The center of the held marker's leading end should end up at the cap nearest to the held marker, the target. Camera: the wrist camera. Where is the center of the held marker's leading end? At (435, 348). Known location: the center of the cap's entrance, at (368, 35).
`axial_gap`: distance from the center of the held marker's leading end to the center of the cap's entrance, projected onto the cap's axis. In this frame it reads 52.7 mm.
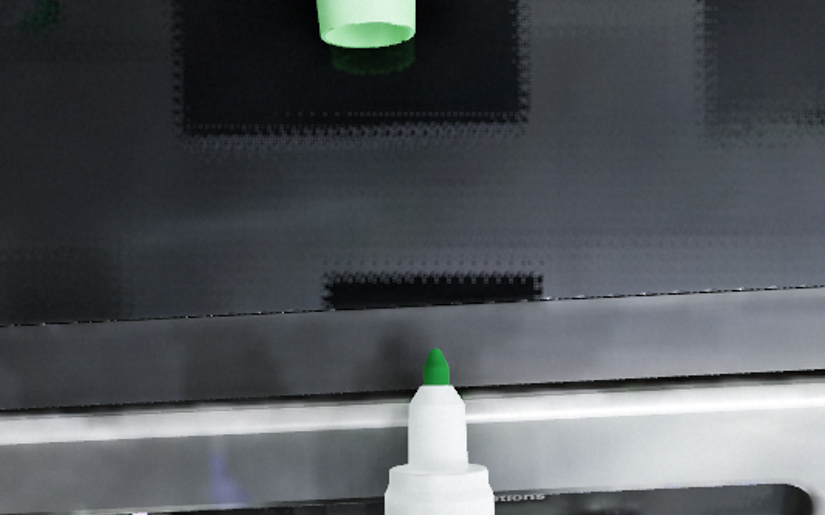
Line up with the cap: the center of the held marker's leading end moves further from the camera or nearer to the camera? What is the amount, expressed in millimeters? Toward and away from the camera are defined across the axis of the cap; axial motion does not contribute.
1.5 mm nearer
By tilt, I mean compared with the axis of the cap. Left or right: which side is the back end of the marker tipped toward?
Left
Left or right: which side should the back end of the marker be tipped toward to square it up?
Right
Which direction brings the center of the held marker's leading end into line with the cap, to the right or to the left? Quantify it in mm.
8.1 mm left
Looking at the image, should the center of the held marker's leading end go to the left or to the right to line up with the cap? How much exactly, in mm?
8.1 mm left
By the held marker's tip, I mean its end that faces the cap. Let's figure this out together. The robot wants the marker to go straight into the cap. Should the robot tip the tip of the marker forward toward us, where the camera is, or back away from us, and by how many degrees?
Forward toward us, 10.5 degrees.
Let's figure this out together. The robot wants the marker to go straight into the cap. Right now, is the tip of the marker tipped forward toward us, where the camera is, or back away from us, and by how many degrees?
Back away from us, 10.5 degrees.
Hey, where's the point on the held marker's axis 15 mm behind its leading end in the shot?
(437, 442)
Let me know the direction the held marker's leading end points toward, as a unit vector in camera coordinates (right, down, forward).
[-0.02, -0.98, 0.20]
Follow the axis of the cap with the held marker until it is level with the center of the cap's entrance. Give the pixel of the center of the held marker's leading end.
(416, 35)
